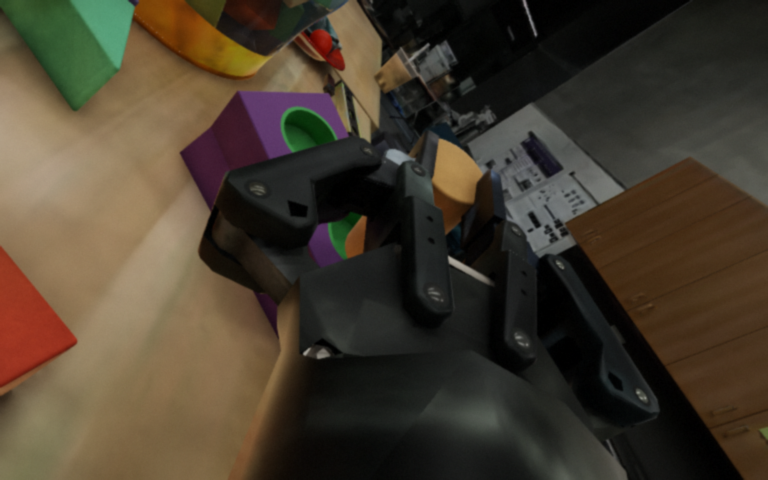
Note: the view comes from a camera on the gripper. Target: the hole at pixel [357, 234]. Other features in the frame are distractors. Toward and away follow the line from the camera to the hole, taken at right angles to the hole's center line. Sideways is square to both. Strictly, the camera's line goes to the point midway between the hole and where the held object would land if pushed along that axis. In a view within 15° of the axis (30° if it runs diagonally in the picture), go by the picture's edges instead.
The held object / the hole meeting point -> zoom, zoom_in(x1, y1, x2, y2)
zoom_in(270, 120, 550, 400)
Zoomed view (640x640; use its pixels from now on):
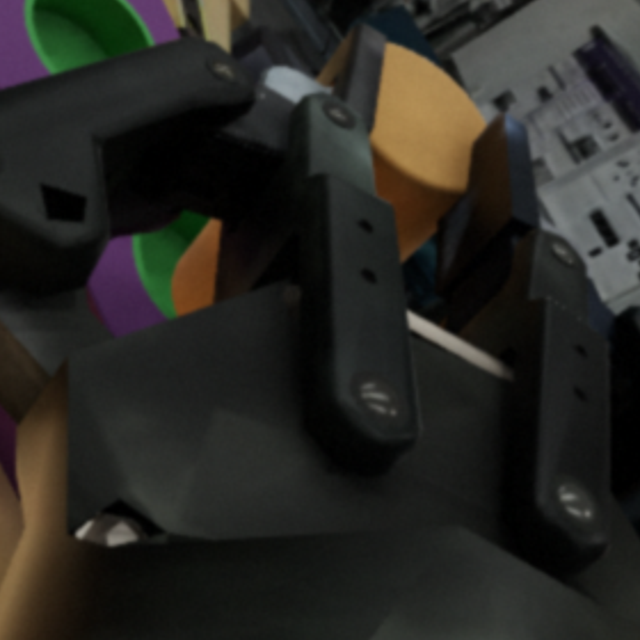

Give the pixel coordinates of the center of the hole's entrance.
(199, 262)

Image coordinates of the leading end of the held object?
(239, 307)

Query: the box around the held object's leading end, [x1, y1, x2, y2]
[169, 244, 304, 376]

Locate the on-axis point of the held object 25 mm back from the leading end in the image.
(288, 253)

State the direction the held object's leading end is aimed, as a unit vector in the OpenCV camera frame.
[-0.48, 0.53, 0.70]

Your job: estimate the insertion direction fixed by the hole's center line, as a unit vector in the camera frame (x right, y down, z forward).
[-0.66, 0.35, 0.66]

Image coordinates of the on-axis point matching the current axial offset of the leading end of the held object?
(257, 229)

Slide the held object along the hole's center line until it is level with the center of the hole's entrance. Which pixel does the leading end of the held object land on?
(178, 338)

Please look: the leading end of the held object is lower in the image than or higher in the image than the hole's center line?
lower

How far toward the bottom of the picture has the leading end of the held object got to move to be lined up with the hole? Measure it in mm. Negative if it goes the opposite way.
-15.6

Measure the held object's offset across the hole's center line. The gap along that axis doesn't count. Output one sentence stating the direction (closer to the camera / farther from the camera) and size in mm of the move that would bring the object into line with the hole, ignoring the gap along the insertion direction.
Move it 20.8 mm farther from the camera.

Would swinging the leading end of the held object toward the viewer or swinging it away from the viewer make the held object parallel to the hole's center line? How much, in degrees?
5° toward

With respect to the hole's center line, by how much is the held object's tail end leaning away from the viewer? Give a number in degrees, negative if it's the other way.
-5

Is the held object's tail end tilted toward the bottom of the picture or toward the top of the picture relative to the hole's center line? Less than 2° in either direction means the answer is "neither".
up

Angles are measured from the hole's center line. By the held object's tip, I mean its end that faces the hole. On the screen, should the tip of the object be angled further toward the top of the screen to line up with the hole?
Yes

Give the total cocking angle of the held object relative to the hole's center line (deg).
15
